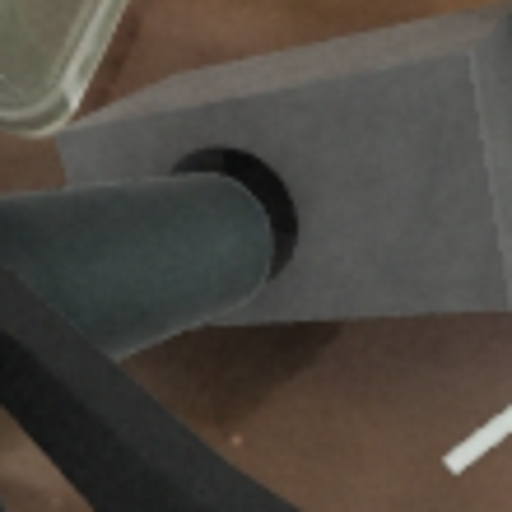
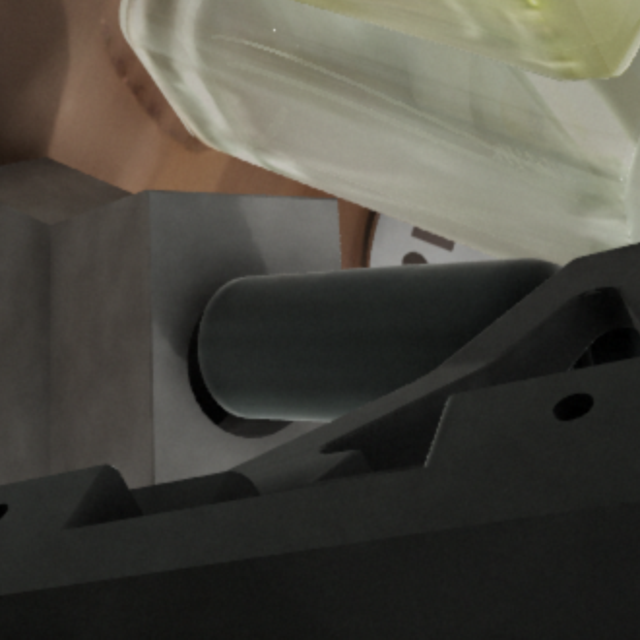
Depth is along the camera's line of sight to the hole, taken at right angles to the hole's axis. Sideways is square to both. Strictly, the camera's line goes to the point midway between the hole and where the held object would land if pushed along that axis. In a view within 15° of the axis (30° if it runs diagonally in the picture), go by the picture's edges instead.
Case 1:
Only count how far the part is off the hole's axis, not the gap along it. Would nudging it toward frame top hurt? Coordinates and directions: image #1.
No
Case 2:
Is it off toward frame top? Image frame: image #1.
No
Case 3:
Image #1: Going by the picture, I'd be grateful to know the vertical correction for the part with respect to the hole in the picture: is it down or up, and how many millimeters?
Up, 1 mm
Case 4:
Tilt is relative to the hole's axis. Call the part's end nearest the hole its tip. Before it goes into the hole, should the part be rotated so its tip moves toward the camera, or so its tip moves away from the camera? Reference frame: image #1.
It should be rotated so its tip moves toward the camera.
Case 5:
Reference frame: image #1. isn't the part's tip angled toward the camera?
no
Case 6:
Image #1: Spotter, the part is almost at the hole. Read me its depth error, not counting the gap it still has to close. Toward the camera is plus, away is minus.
-4 mm
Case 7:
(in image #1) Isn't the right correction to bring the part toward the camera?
Yes
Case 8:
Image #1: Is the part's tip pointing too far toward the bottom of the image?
Yes
